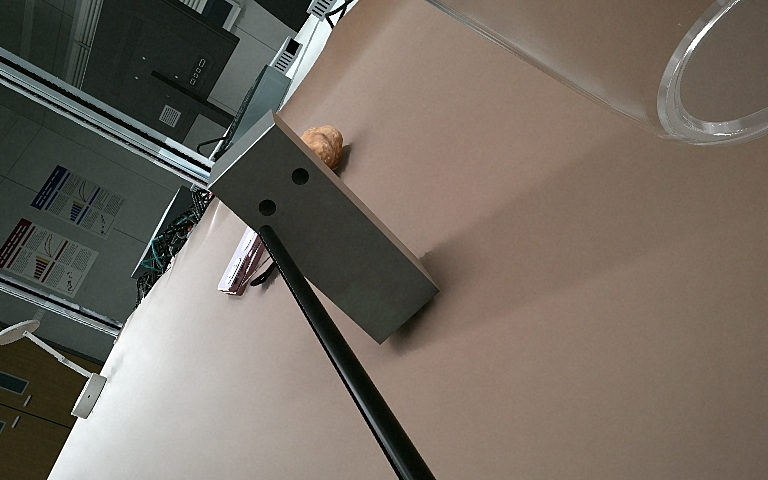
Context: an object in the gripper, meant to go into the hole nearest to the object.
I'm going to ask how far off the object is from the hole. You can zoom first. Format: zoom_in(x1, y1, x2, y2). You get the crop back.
zoom_in(220, 160, 320, 260)
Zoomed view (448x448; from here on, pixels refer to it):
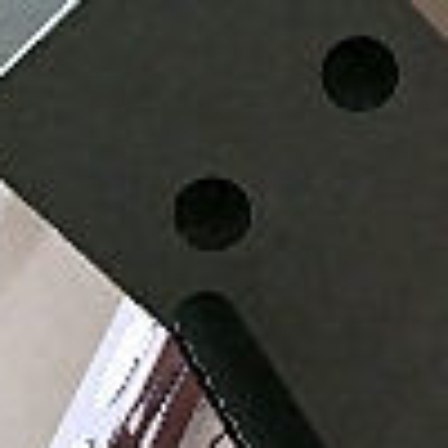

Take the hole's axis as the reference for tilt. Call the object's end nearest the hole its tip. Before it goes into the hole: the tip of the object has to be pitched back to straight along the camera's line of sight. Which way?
Away from the lens

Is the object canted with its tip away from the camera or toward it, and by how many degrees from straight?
Tip toward the camera, 3°

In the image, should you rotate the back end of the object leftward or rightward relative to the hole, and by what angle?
Leftward, 10°

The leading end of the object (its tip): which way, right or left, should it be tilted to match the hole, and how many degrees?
Right, 10°

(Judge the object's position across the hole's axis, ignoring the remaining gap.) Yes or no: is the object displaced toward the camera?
No

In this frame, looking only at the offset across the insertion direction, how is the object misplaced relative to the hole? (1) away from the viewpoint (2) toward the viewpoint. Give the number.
1
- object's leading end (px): (205, 324)
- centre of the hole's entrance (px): (212, 214)
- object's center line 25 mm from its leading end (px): (276, 441)
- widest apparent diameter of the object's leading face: 71 px
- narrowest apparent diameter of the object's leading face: 64 px
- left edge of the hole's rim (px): (172, 217)
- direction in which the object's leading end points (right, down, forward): [-0.38, -0.36, 0.86]
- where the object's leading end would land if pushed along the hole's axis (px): (198, 230)
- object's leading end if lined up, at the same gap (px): (221, 307)
